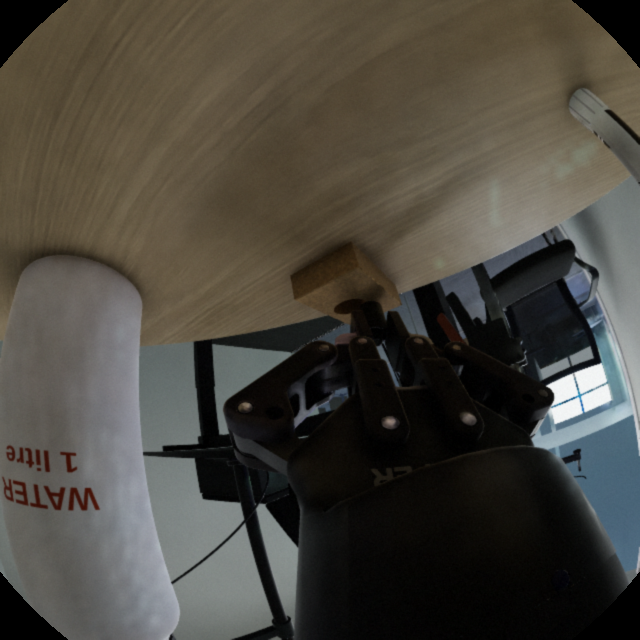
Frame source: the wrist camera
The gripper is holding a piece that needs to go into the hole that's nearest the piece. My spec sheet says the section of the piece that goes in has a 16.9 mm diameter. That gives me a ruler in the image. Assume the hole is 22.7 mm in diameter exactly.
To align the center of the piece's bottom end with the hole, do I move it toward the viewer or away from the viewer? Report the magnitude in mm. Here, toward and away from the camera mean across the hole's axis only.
away, 1.7 mm

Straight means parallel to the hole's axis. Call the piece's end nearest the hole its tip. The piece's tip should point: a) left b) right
a

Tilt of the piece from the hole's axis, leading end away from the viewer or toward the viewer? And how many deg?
away, 21°

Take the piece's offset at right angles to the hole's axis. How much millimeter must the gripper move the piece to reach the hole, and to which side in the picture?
13.1 mm to the left
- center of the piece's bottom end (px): (370, 308)
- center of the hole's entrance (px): (350, 306)
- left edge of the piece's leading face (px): (359, 310)
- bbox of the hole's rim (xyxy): [333, 298, 365, 314]
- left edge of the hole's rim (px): (333, 311)
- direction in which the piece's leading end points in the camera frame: [0.01, -0.75, 0.66]
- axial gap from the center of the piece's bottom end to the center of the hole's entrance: 6.2 mm
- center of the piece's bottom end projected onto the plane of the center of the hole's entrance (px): (368, 300)
